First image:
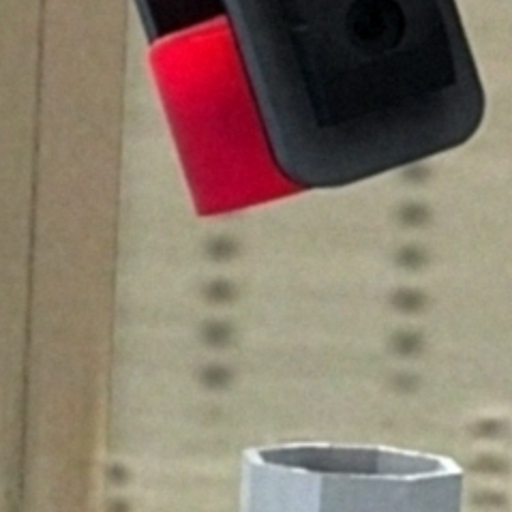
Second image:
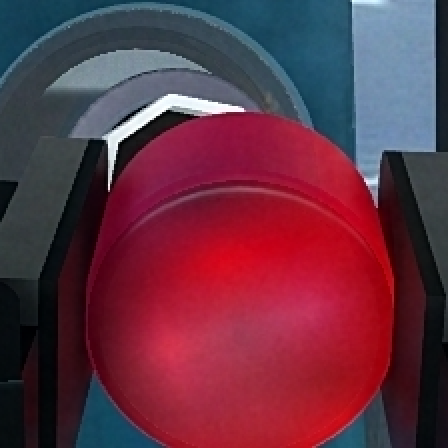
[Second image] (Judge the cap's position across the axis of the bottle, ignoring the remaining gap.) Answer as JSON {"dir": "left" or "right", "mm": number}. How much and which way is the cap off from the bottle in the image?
{"dir": "right", "mm": 2.2}
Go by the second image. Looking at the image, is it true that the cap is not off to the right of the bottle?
No
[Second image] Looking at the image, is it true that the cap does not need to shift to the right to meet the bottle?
Yes
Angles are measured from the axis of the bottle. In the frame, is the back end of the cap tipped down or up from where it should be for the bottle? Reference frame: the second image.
down
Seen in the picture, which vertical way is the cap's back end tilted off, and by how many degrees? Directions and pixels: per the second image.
Down, 19°
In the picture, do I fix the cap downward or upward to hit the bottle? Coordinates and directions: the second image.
Fix it upward in the picture.
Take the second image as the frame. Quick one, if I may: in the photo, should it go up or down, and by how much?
Up, 5.2 mm
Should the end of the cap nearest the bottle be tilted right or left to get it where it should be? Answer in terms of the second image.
left
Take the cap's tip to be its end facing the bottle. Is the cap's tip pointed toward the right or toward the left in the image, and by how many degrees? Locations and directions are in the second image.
Toward the right, 7°
